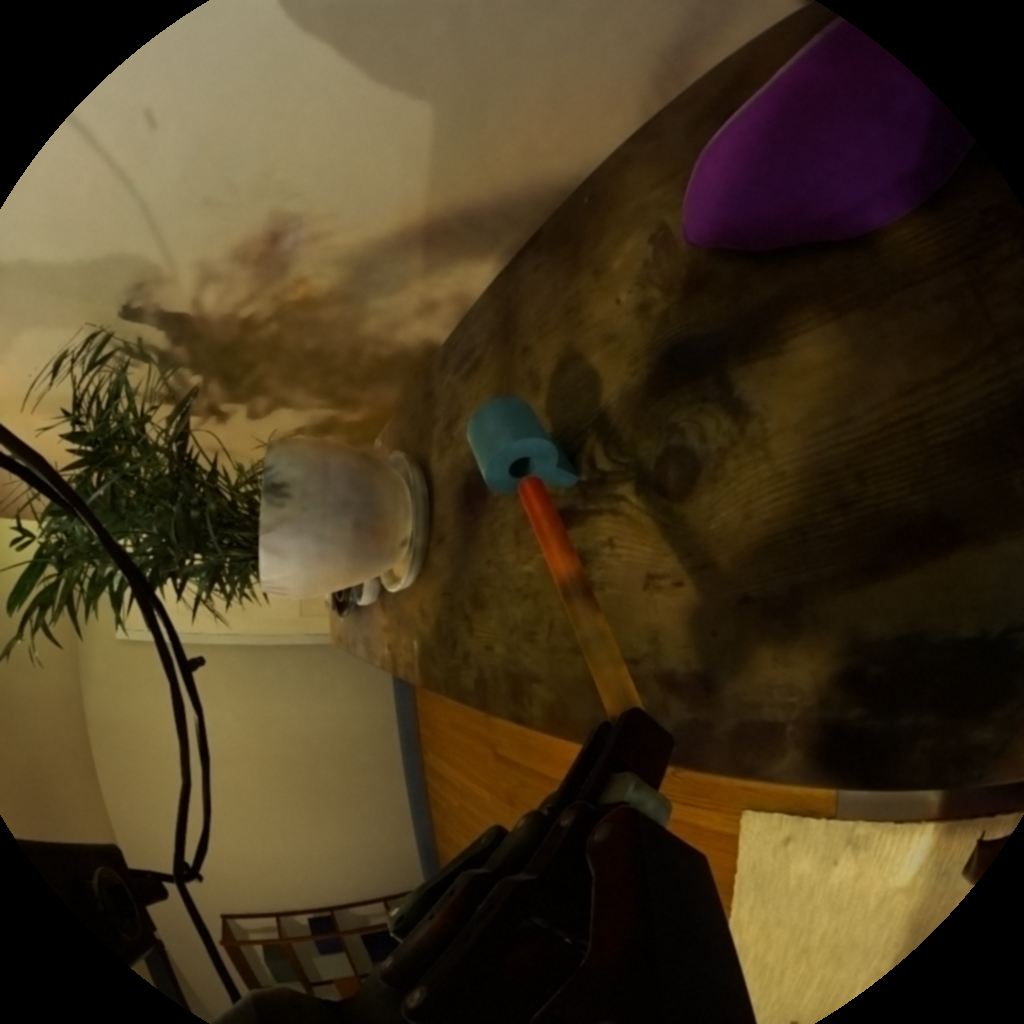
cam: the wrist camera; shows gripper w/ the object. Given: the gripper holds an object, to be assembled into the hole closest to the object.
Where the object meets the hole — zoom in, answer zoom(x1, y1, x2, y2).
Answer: zoom(450, 400, 610, 560)
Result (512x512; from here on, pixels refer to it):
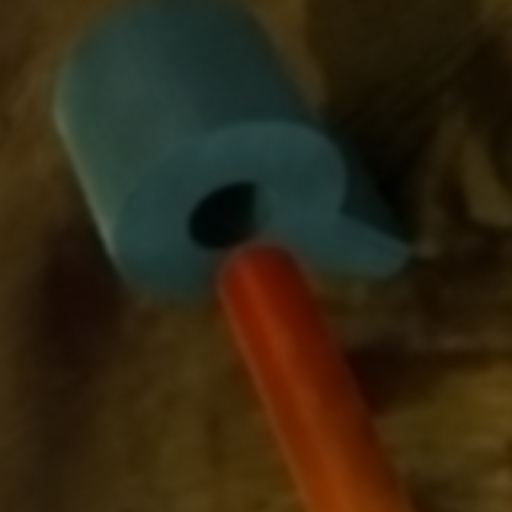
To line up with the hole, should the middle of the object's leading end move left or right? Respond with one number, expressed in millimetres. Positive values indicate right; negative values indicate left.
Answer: 0
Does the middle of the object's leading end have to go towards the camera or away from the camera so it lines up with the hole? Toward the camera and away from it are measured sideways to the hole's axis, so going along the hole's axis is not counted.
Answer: away
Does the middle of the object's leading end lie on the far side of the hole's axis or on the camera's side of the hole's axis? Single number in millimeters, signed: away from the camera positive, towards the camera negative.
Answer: -3
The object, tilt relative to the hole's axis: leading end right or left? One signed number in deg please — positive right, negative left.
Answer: 2
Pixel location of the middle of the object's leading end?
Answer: (253, 264)
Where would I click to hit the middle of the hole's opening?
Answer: (231, 216)
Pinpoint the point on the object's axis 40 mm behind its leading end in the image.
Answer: (353, 493)
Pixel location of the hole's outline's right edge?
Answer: (274, 195)
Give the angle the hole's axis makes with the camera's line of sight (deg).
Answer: 50°
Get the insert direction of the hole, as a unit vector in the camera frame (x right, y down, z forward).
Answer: [-0.33, -0.75, 0.57]
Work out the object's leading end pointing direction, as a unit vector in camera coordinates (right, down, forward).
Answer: [-0.29, -0.76, 0.59]
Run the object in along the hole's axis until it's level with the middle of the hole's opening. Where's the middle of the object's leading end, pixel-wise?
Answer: (223, 204)
